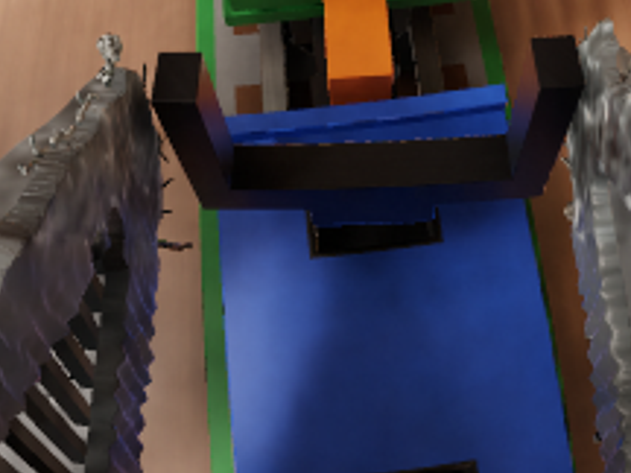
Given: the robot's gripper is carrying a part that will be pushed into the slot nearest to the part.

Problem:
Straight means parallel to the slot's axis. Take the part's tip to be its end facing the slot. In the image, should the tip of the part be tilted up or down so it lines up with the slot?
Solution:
up

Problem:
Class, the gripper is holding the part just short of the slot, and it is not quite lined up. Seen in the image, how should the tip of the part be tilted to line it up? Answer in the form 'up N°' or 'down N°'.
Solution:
up 8°

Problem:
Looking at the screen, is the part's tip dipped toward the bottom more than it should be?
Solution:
Yes

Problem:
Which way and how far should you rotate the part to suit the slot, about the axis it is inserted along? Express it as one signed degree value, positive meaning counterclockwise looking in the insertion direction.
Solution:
+5°

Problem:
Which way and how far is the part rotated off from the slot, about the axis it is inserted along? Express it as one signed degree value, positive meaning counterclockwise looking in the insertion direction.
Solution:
-5°
